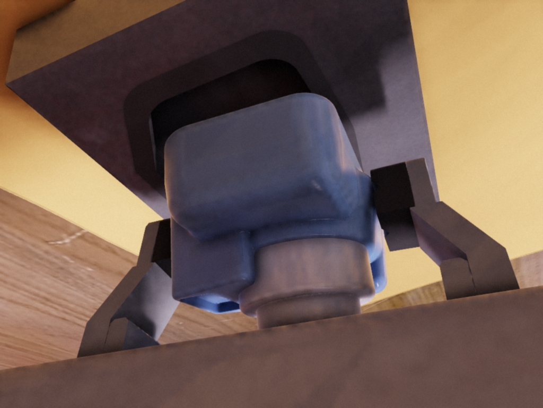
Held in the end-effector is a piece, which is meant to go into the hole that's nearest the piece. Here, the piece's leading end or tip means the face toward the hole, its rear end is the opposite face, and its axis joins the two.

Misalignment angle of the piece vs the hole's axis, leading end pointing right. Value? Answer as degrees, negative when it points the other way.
4

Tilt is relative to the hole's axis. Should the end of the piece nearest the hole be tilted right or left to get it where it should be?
left

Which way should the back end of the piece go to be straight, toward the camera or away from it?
Toward the camera, by 10°.

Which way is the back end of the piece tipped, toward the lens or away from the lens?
Away from the lens

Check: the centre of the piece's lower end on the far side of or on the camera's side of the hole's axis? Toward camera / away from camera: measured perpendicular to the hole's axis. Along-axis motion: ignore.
camera's side

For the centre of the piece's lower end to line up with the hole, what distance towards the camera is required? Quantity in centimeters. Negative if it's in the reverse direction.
-1.05

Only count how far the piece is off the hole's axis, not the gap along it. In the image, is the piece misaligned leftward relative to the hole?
No

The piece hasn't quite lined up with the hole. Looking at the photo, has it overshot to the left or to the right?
It has overshot to the right.

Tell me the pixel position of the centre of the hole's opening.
[259, 172]

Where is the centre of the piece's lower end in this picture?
[279, 179]

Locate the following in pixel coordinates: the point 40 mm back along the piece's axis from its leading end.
[294, 310]

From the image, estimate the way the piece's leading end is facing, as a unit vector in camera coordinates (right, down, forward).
[-0.10, -0.91, 0.40]

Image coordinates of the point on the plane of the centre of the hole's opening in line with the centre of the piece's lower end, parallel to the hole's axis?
[273, 149]
